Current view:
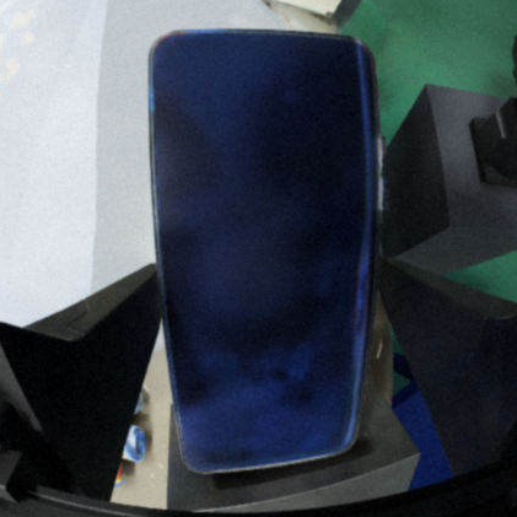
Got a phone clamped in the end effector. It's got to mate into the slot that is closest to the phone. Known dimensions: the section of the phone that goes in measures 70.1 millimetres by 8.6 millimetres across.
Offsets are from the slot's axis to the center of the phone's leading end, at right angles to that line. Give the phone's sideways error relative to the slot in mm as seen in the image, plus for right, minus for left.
-9 mm
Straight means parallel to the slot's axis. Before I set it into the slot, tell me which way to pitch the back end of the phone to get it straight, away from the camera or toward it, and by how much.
Toward the camera by 8°
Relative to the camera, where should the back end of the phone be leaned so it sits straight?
Toward the camera
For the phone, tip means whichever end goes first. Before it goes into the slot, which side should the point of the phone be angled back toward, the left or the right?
It should be angled back toward the right.
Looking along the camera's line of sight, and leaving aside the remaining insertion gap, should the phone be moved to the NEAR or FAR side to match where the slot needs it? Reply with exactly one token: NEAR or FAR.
FAR
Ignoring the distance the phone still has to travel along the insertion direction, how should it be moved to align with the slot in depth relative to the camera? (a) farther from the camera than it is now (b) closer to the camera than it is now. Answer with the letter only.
a
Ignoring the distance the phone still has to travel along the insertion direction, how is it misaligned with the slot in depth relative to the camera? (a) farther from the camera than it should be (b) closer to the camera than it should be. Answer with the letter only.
b
